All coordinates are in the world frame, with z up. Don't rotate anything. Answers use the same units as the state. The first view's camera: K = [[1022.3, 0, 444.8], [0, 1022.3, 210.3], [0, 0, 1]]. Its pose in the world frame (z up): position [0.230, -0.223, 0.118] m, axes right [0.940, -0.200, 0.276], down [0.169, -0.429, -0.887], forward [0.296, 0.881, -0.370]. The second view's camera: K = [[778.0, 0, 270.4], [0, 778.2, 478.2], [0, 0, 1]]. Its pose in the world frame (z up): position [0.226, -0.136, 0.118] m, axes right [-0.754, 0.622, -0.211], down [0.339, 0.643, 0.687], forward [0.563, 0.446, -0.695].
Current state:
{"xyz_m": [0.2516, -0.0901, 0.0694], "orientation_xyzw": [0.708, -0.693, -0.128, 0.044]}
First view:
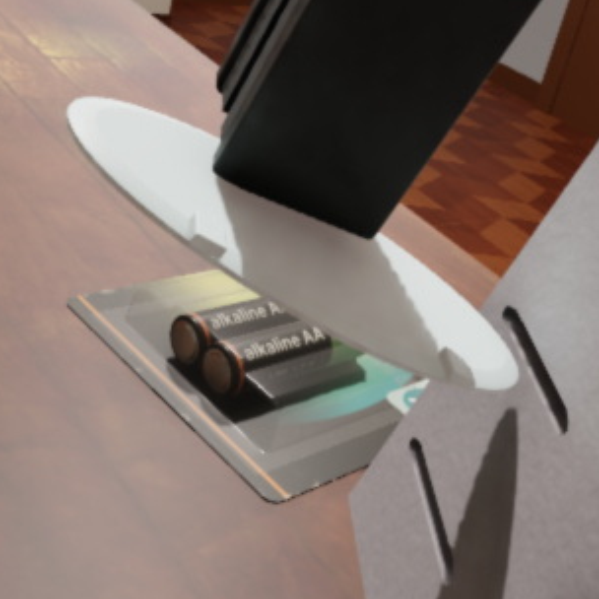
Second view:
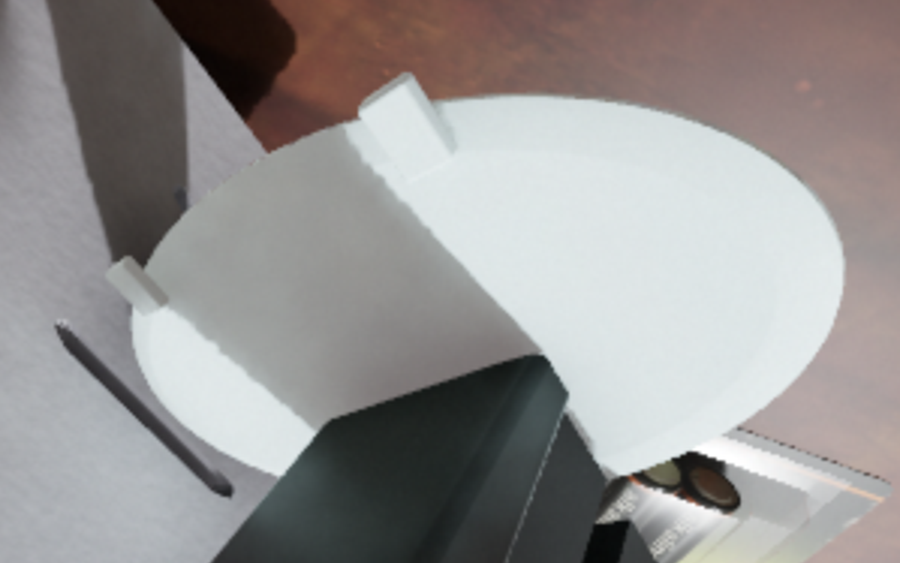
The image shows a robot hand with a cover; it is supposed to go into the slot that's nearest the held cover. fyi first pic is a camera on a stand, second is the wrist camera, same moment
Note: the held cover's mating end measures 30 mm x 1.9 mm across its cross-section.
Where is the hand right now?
[0.2516, -0.0901, 0.0694]
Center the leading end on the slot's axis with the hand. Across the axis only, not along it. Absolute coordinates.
[0.2521, -0.0918, 0.0711]
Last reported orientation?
[0.708, -0.693, -0.128, 0.044]
